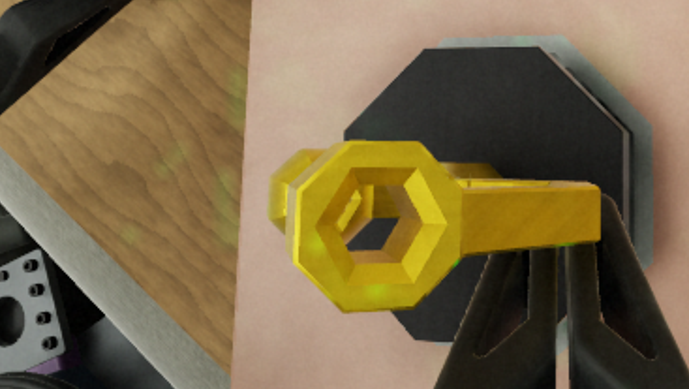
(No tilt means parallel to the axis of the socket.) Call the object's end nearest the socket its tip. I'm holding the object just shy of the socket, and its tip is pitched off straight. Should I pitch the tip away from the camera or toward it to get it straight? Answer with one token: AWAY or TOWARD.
TOWARD
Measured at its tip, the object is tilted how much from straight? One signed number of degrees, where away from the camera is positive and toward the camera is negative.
+5°
